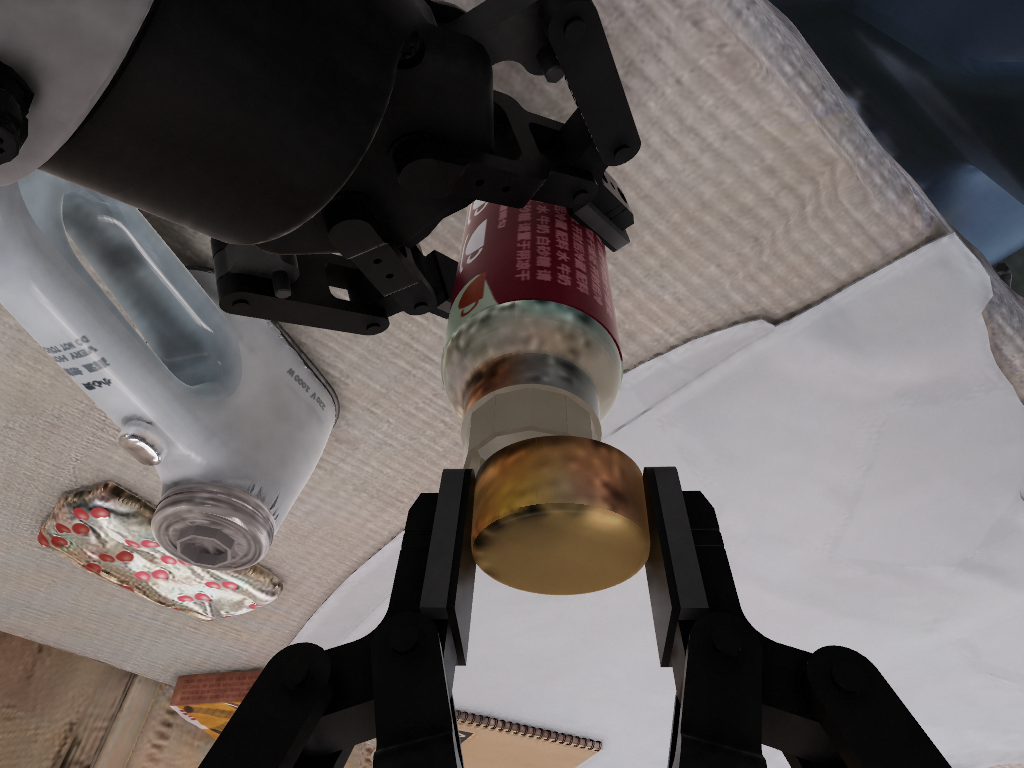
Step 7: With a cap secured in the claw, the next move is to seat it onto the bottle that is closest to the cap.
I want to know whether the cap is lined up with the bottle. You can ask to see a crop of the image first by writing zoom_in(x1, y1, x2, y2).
zoom_in(410, 310, 750, 650)
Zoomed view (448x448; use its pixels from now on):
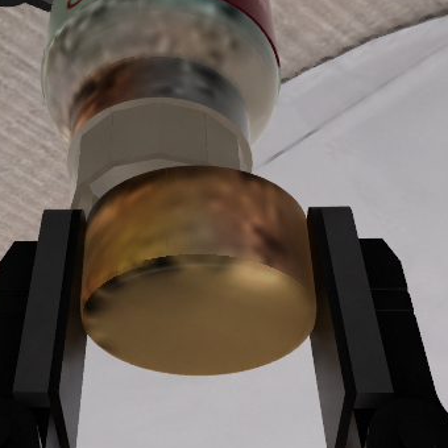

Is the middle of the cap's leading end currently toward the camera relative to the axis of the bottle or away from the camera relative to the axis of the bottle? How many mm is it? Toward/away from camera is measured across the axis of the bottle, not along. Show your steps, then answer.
Leading end at [195, 233], bottle at [158, 217]
Gap along the axis ≈ 5.7 mm
Pushed straight on, it lands at [194, 210]
Its miss has a component of 7.3 px toward the camera
Scale that way ≈ 3.49 px/mm
Offset = 7.3 / 3.49 = 2.1 mm
Final answer: Toward, 2.1 mm

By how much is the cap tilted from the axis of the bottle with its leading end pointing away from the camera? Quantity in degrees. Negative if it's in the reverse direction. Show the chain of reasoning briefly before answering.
Leading end at [195, 233]
10 mm back along its center line: [196, 281]
If it were straight, that would be at [197, 278]
The difference has a component of 3.2 px away from the camera
At about 3.49 px/mm, that's 3.2 / 3.49 = 0.9 mm
Its rear end leans asin(0.9 / 10) = 5° that way, so its leading end points toward the camera
Final answer: -5

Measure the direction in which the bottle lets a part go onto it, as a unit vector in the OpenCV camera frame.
[0.02, -0.66, 0.75]

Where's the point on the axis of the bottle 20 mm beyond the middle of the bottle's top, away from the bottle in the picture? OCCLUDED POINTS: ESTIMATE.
[159, 306]

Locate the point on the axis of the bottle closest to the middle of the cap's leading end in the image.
[158, 241]
